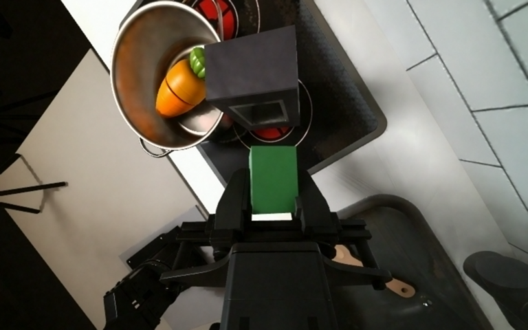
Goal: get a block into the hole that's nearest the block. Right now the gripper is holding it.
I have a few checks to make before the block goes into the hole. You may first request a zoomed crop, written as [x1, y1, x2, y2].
[180, 60, 360, 240]
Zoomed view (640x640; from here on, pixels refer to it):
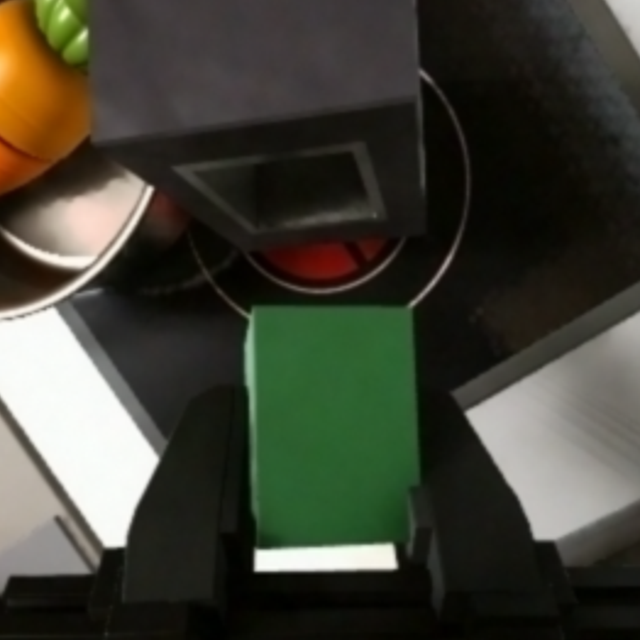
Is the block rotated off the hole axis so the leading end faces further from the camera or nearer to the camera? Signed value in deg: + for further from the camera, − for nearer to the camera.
5
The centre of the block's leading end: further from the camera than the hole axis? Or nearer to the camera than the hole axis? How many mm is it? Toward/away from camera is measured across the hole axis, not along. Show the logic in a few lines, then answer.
Leading end at (316,327), hole at (295,197)
Gap along the axis ≈ 25.5 mm
Pushed straight in, it lands at (312,195)
Its miss has a component of 1.2 px nearer to the camera
Scale that way ≈ 1.71 px/mm
Offset = 1.2 / 1.71 = 0.7 mm
=> nearer, 0.7 mm
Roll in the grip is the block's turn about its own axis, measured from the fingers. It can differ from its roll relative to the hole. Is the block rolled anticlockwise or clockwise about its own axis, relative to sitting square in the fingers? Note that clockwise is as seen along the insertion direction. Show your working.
Across its leading end, its midline runs from (248,327) to (383,327)
Square in the fingers, that would run from (248,329) to (385,325)
So it's rolled about 8° clockwise
=> clockwise
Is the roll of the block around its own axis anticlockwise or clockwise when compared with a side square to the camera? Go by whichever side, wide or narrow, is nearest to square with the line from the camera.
clockwise
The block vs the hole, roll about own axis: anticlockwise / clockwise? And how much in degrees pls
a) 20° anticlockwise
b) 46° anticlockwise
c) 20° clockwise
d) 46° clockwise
c
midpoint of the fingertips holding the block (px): (320,422)
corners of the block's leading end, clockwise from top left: (252,305), (413,306), (362,342), (245,343)
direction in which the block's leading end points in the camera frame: [-0.02, -0.99, 0.11]
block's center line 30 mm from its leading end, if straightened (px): (322,485)
